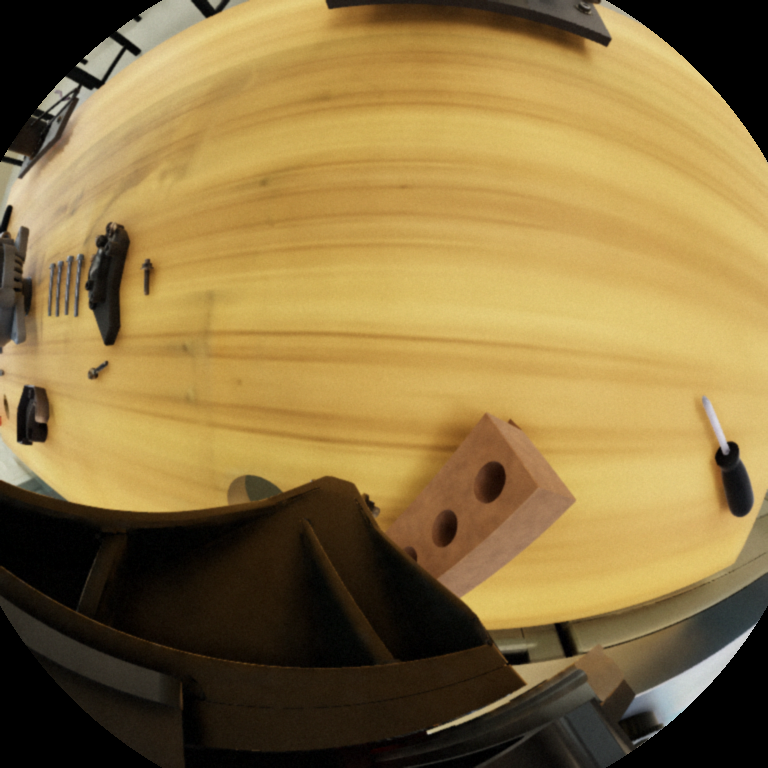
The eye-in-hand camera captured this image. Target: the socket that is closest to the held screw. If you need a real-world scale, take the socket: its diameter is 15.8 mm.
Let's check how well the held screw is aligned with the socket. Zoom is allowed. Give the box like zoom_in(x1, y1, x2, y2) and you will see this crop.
zoom_in(350, 460, 480, 590)
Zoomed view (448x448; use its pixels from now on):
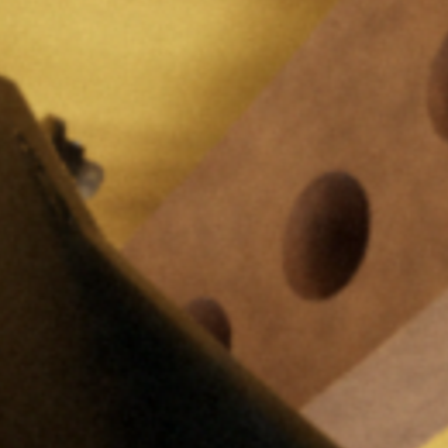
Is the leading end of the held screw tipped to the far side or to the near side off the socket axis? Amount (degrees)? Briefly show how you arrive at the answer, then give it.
If it were straight, the held screw would be seen about 64° from end-on
It's seen about 72° from end-on
Its rear end leans 72 - 64 = 8° to the far side, so its leading end points to the near side
Answer: 8° to the near side
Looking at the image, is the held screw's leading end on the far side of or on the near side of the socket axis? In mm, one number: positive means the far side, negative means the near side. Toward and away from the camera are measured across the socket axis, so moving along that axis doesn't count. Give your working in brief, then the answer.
Leading end at [96, 183], socket at [324, 235]
Gap along the axis ≈ 27.3 mm
Pushed straight in, it lands at [296, 231]
Its miss has a component of 28.0 px to the far side
Scale that way ≈ 5.15 px/mm
Offset = 28.0 / 5.15 = 5.4 mm
Answer: 5.4
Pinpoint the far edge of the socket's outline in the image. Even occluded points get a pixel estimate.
[284, 227]
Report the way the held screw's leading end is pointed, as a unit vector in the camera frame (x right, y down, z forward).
[0.87, 0.47, 0.15]
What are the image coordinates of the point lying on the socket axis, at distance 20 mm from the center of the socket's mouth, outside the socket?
[179, 202]
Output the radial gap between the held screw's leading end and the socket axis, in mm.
5.5
